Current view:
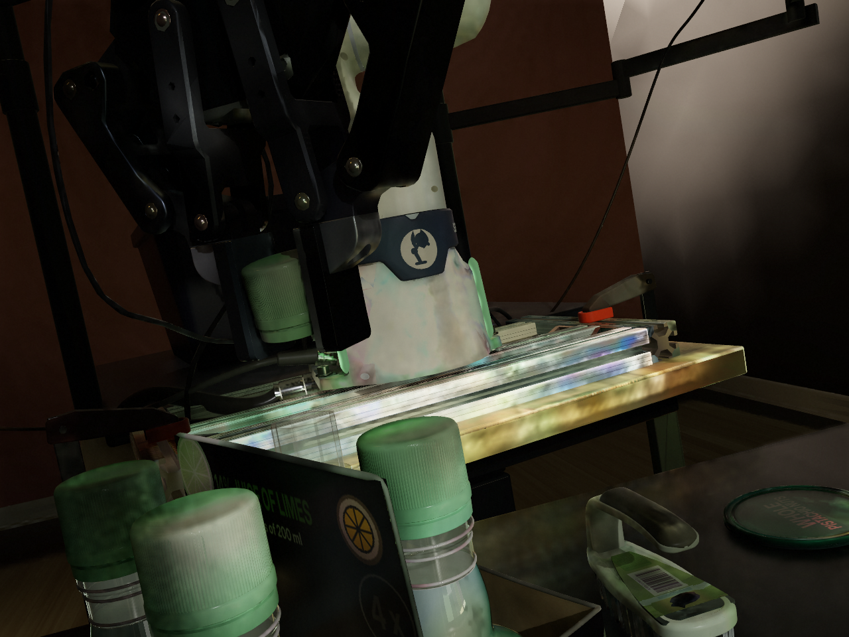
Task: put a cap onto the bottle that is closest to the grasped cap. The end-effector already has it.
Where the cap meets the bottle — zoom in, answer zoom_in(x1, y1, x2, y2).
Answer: zoom_in(180, 170, 470, 460)
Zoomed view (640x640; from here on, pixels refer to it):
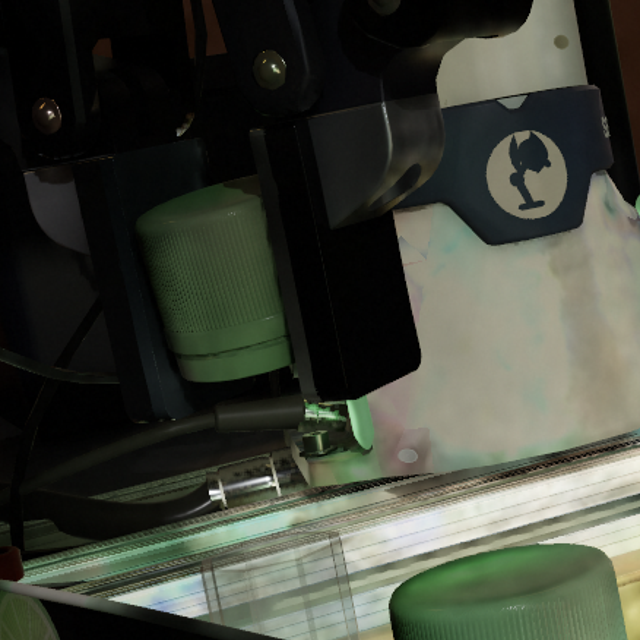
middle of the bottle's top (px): [270, 551]
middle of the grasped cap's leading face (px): [267, 349]
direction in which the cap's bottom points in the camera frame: [0.24, 0.93, 0.27]
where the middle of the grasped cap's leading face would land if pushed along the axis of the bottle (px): [304, 532]
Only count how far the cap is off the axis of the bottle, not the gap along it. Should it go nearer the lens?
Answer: Yes
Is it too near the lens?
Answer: No
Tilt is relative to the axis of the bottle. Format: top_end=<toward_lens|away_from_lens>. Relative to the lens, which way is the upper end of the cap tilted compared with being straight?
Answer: top_end=toward_lens
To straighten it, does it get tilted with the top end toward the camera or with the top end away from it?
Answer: Top away
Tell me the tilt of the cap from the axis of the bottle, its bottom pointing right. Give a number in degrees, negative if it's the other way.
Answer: 6
